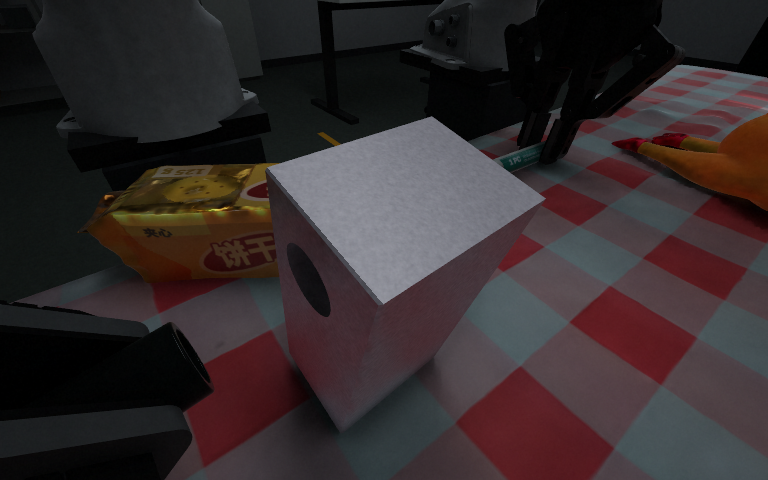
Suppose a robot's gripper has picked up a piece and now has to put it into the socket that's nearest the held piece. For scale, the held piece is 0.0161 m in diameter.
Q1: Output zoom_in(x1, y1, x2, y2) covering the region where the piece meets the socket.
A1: zoom_in(0, 80, 340, 420)
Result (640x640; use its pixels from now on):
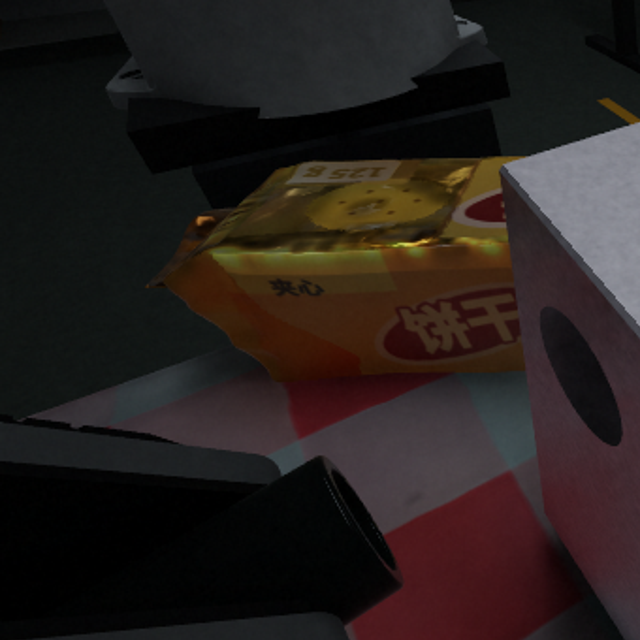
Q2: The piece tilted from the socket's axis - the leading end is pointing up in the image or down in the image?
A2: Up
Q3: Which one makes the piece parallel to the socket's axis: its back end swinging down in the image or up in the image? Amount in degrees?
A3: 4 degrees up
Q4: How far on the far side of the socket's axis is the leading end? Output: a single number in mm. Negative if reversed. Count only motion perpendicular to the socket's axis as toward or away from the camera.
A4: +1.4
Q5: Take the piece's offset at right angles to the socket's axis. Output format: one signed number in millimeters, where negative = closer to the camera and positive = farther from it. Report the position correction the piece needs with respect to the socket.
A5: -1.4
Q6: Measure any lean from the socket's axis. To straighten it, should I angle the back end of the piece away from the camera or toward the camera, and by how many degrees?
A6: Toward the camera, 2 degrees
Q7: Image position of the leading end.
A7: (364, 519)
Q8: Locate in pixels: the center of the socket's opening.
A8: (578, 377)
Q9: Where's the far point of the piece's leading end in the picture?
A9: (370, 514)
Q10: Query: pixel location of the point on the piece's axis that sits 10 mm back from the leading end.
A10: (258, 585)
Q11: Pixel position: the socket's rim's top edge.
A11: (542, 308)
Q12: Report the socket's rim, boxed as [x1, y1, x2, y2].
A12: [539, 306, 622, 446]
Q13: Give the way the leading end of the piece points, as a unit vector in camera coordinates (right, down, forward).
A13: [0.75, -0.47, 0.47]
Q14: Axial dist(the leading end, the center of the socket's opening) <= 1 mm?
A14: No
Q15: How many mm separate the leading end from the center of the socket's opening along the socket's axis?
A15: 26.3 mm
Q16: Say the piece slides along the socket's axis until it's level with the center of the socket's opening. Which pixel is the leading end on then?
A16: (586, 398)
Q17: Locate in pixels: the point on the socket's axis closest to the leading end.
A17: (351, 496)
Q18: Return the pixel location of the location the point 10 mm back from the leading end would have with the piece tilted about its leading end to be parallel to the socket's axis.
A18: (254, 579)
